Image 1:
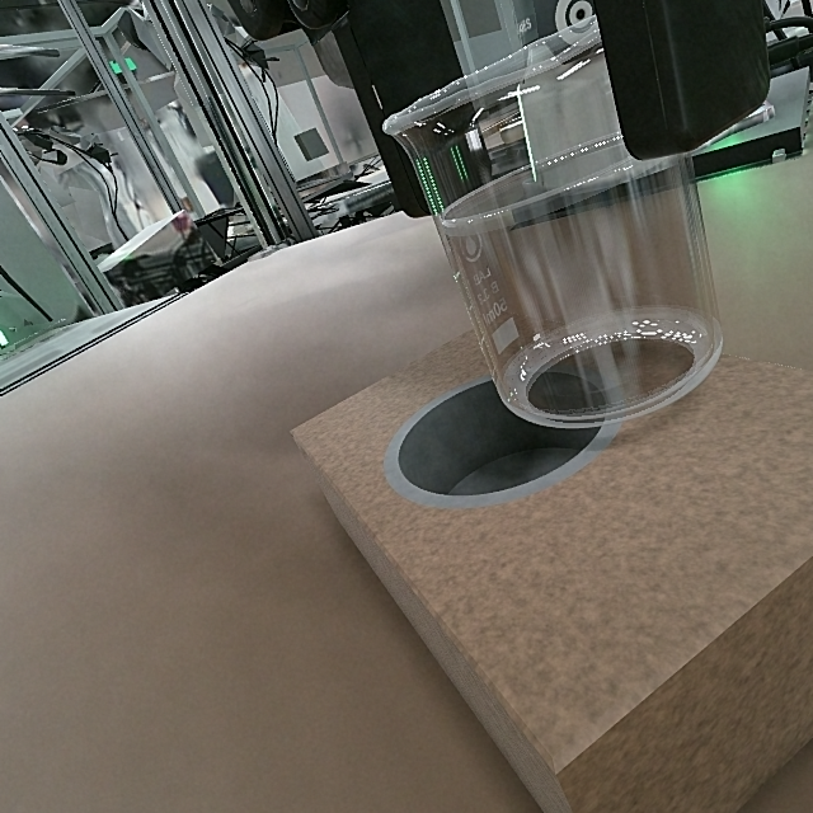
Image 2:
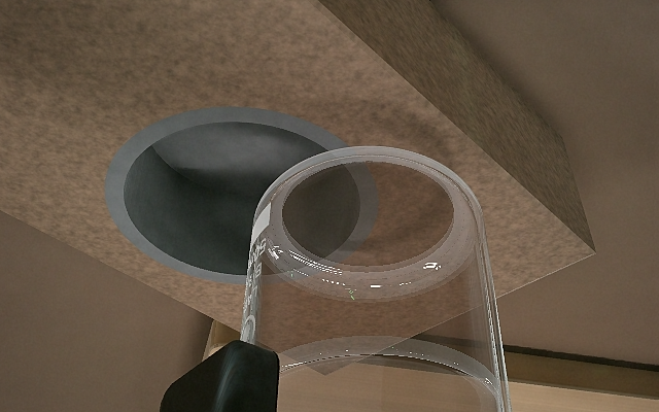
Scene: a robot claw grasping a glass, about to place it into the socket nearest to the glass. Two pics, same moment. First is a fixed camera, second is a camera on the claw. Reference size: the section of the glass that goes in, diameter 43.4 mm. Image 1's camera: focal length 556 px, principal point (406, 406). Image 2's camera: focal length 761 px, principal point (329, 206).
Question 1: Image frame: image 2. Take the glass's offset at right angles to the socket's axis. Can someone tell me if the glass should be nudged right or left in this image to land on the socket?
It should be nudged left.

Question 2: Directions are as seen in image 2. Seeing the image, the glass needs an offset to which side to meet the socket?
The left

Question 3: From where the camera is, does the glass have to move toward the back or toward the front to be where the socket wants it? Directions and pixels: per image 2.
back

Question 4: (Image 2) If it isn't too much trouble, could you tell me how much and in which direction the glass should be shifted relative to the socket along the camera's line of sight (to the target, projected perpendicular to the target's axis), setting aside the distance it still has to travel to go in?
4.2 mm away from the camera

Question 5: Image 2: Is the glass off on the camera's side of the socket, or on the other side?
the camera's side

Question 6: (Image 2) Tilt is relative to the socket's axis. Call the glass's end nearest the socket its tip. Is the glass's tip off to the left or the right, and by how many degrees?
The right, 2°

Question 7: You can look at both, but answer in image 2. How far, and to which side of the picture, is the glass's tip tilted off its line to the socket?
2° to the right

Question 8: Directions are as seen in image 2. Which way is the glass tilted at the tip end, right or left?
Right
